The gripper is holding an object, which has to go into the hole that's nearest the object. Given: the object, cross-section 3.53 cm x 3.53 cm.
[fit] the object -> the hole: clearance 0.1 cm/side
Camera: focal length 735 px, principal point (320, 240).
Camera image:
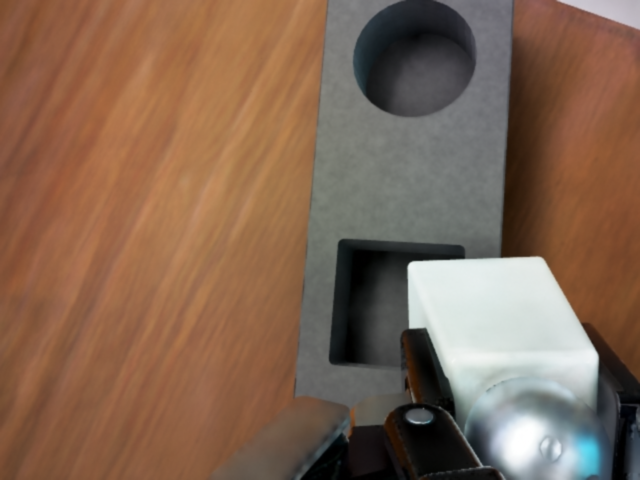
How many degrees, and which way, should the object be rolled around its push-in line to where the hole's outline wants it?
5.0° clockwise.
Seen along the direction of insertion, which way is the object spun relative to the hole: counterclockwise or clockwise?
It's spun counterclockwise.
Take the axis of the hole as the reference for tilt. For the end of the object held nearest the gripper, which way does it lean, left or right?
right
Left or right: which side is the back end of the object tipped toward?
Right
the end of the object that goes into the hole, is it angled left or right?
left
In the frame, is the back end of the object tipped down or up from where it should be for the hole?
down
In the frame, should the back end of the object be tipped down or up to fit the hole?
up
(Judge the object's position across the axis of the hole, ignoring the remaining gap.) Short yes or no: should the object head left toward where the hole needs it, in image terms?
Yes
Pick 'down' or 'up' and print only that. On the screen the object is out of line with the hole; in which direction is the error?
down
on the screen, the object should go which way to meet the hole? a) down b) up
b
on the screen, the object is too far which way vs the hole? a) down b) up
a
